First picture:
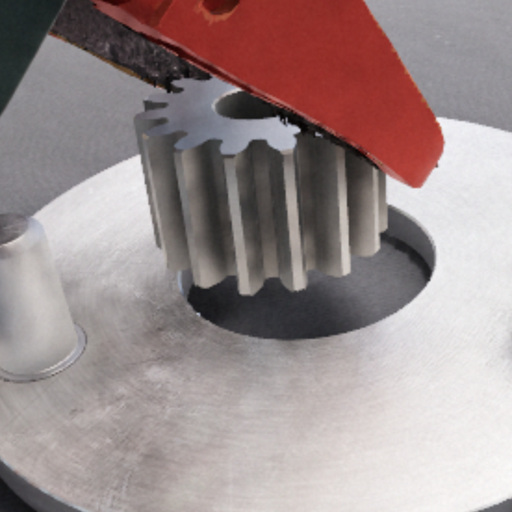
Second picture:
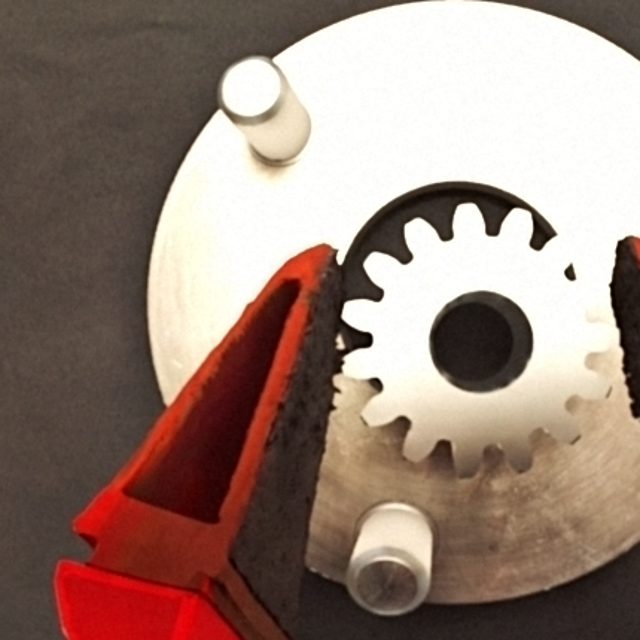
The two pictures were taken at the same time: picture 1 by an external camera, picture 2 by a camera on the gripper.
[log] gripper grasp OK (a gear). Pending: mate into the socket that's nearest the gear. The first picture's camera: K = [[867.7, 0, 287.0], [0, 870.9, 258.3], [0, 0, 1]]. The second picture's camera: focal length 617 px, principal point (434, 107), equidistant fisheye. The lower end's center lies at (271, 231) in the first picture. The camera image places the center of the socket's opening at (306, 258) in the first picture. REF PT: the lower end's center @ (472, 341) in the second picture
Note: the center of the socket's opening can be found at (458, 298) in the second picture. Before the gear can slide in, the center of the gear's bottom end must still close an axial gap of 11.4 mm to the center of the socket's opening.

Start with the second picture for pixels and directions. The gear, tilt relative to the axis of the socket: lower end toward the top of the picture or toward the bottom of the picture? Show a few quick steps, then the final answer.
Lower end at (472, 341)
20 mm back along its center line: (479, 341)
If it were straight, that would be at (479, 346)
The difference has a component of 4.9 px toward the top of the picture
At about 6.29 px/mm, that's 4.9 / 6.29 = 0.8 mm
Its tail end leans asin(0.8 / 20) = 2° that way, so its lower end points toward the bottom of the picture
Answer: Down
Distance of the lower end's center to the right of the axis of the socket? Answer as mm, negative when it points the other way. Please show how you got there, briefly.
Lower end at (472, 341), socket at (458, 298)
Gap along the axis ≈ 11.4 mm
Pushed straight in, it lands at (469, 339)
Its miss has a component of 11.5 px right
Scale that way ≈ 4.86 px/mm
Offset = 11.5 / 4.86 = 2.4 mm
Answer: 2.4
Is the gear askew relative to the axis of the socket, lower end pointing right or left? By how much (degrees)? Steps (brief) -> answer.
Lower end at (472, 341)
20 mm back along its center line: (479, 341)
If it were straight, that would be at (479, 346)
The difference has a component of 0.6 px left
At about 6.43 px/mm, that's 0.6 / 6.43 = 0.1 mm
Its tail end leans asin(0.1 / 20) = 0° that way
Answer: 0°
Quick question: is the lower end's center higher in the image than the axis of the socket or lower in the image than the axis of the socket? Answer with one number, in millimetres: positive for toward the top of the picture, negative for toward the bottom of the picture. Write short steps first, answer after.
Lower end at (472, 341), socket at (458, 298)
Gap along the axis ≈ 11.4 mm
Pushed straight in, it lands at (469, 339)
Its miss has a component of 41.7 px toward the bottom of the picture
Scale that way ≈ 4.77 px/mm
Offset = 41.7 / 4.77 = 8.7 mm
Answer: -8.7
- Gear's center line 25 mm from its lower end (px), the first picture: (258, 103)
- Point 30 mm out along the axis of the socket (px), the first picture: (290, 119)
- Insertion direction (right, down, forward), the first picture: [0.11, 0.83, 0.55]
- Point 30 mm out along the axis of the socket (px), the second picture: (464, 292)
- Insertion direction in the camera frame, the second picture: [0.01, 0.34, 0.94]
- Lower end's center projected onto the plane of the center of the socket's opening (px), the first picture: (278, 281)
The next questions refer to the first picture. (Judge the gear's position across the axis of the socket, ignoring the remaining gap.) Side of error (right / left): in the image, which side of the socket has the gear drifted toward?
Left
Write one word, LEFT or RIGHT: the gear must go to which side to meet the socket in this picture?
RIGHT
